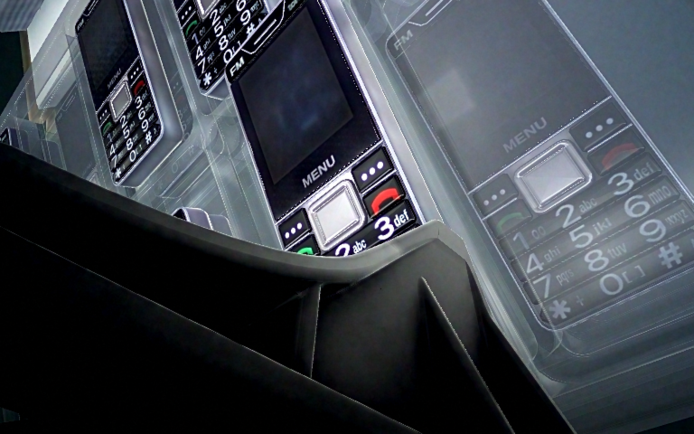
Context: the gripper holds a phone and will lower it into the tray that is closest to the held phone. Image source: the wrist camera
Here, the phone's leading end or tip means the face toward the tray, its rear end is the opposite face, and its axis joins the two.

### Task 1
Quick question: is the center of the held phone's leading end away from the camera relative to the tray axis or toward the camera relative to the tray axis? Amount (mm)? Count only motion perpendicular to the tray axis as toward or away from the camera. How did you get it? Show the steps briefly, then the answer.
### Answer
Leading end at (344, 166), tray at (327, 230)
Gap along the axis ≈ 1.8 mm
Pushed straight in, it lands at (348, 167)
Its miss has a component of 14.2 px toward the camera
Scale that way ≈ 2.27 px/mm
Offset = 14.2 / 2.27 = 6.3 mm
So: 6.3 mm toward
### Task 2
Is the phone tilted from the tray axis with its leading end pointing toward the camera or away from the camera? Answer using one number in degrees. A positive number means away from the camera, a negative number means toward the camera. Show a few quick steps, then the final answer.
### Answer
If it were straight, the phone would be seen about 40° from end-on
It's seen about 41° from end-on
Its rear end leans 41 - 40 = 1° away from the camera, so its leading end points toward the camera
So: -1
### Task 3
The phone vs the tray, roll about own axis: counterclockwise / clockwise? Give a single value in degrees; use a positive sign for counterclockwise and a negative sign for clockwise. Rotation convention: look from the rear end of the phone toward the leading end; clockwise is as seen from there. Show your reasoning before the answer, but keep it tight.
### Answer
Across its leading end, its midline runs from (291, 35) to (412, 333)
Matched to the tray, that would run from (289, 37) to (415, 331)
So it's rolled about 1° clockwise
So: -1
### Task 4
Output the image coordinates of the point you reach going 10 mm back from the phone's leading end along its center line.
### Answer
(324, 162)
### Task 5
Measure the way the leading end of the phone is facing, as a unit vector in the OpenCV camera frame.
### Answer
[0.65, 0.05, 0.76]
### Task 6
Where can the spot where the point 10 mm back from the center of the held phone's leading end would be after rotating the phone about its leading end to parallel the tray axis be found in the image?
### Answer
(324, 163)
